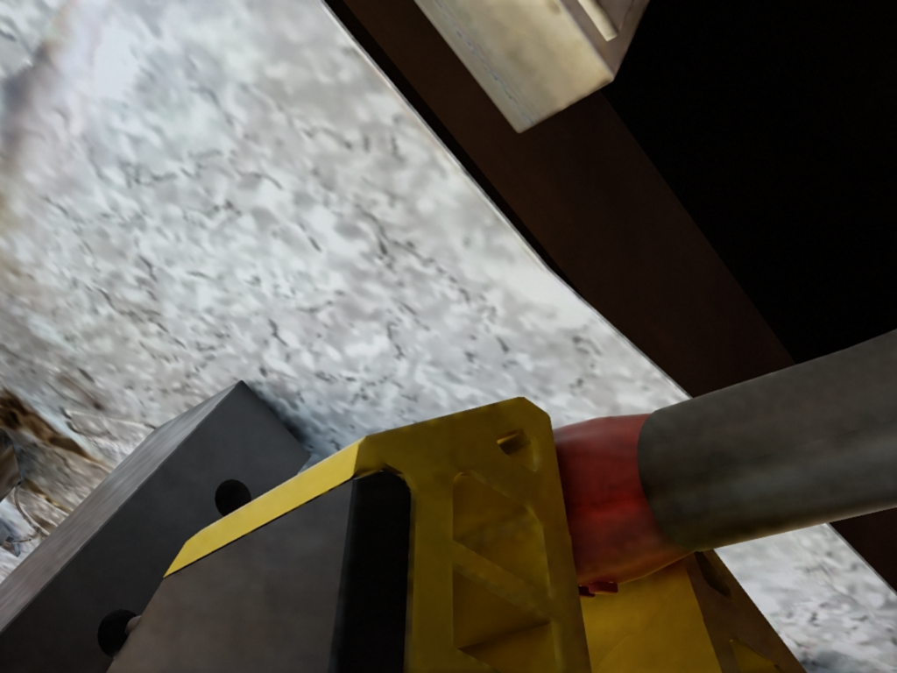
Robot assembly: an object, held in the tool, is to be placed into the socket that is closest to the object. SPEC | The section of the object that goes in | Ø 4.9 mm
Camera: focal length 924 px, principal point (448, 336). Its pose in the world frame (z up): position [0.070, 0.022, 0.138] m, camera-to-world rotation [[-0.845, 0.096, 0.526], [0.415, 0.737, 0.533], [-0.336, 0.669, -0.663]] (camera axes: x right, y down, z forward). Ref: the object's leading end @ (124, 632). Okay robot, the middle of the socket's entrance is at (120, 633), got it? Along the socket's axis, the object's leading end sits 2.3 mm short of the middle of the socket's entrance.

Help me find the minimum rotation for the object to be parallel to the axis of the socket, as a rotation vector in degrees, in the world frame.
[0, -1, -2]

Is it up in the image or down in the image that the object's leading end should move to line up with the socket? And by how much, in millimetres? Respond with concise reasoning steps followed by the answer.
Leading end at (124, 632), socket at (120, 633)
Gap along the axis ≈ 2.3 mm
Pushed straight in, it lands at (120, 633)
Its miss has a component of 0.7 px up in the image
Scale that way ≈ 4.65 px/mm
Offset = 0.7 / 4.65 = 0.2 mm
Final answer: down, 0.2 mm

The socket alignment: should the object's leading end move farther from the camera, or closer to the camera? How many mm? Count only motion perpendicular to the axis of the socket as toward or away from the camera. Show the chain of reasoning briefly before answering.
Leading end at (124, 632), socket at (120, 633)
Gap along the axis ≈ 2.3 mm
Pushed straight in, it lands at (120, 633)
Its miss has a component of 0.6 px closer to the camera
Scale that way ≈ 4.46 px/mm
Offset = 0.6 / 4.46 = 0.1 mm
Final answer: farther, 0.1 mm

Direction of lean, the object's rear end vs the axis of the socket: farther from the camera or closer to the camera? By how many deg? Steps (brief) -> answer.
Leading end at (124, 632)
50 mm back along its center line: (232, 602)
If it were straight, that would be at (243, 601)
The difference has a component of 10.4 px closer to the camera
At about 4.9 px/mm, that's 10.4 / 4.9 = 2.1 mm
Its rear end leans asin(2.1 / 50) = 2° that way, so its leading end points farther from the camera
Final answer: closer, 2 degrees

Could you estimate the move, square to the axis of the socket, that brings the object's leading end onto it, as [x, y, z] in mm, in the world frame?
[-0.1, 0.2, 0.0]

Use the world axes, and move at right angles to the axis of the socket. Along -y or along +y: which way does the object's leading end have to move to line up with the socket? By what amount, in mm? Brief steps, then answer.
Move down in the image ≈ 0.2 mm, along [-0.23, 0.68, 0.69]
Move farther from the camera ≈ 0.1 mm, along [-0.22, 0.66, -0.72]
y: 0.2 × 0.68 + 0.1 × 0.66 = 0.2 mm
Final answer: +y, 0.2 mm
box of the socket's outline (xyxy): [97, 609, 143, 658]
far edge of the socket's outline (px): (143, 628)
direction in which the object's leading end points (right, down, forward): [-0.64, 0.33, 0.70]
